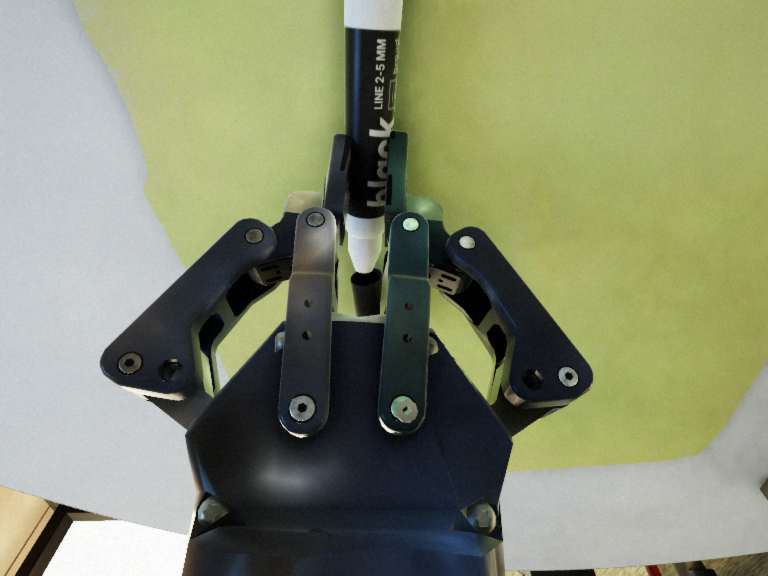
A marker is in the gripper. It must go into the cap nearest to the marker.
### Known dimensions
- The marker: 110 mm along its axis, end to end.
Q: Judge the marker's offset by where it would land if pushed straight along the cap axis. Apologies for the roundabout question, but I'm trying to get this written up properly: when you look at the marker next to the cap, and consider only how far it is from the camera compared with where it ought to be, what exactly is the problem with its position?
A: It's too close to the camera
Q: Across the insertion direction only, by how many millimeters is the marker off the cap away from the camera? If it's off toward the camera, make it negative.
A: -2 mm
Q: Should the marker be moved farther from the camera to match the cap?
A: Yes
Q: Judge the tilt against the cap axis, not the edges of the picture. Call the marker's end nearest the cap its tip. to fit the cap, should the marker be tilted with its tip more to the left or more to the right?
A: right
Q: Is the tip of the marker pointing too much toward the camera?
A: No
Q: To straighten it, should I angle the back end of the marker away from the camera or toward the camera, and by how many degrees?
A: Away from the camera, 3 degrees
